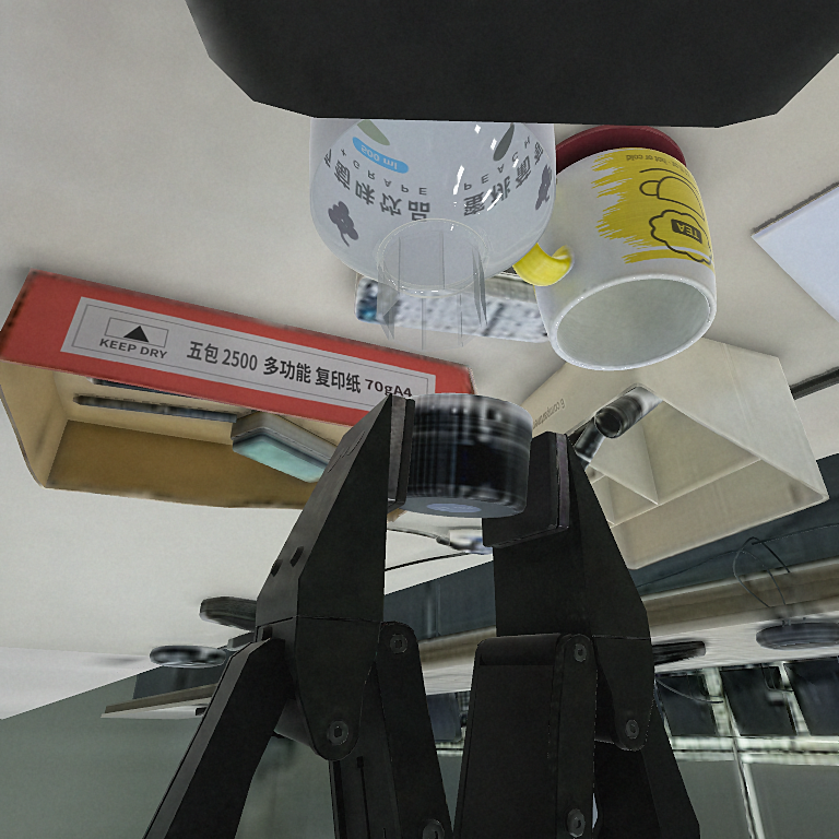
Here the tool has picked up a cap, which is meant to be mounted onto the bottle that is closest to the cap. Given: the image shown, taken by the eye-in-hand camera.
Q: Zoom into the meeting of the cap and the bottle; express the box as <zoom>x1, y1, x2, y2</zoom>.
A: <zoom>260, 240, 630, 610</zoom>
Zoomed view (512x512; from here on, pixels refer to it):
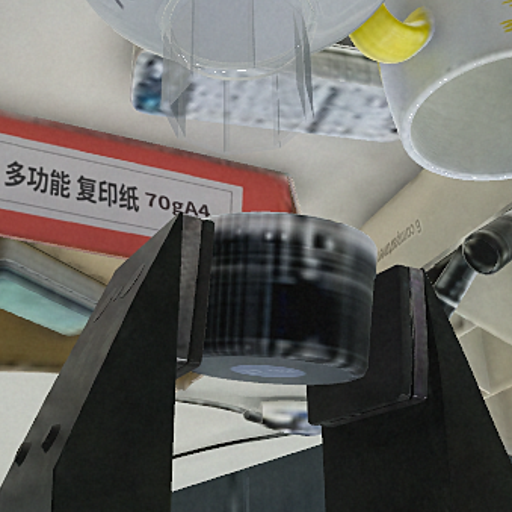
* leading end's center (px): x=275, y=244
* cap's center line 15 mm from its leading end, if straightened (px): x=278, y=332
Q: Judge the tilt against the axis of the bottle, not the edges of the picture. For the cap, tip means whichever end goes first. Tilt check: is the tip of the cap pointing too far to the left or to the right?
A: right
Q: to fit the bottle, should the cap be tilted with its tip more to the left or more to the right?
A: left
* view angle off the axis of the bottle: 53°
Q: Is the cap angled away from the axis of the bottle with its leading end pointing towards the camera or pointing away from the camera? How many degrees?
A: 11° towards
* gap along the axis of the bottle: 24 mm
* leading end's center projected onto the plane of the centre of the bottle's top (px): x=270, y=119
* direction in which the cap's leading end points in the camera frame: [0.08, -0.96, 0.29]
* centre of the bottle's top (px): x=237, y=113
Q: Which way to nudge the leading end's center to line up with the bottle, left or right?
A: left
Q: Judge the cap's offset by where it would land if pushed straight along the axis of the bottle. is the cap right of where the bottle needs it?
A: yes
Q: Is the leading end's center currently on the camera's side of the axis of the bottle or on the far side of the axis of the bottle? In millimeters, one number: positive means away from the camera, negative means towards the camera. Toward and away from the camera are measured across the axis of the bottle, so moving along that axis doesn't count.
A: +2
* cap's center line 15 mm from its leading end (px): x=269, y=337
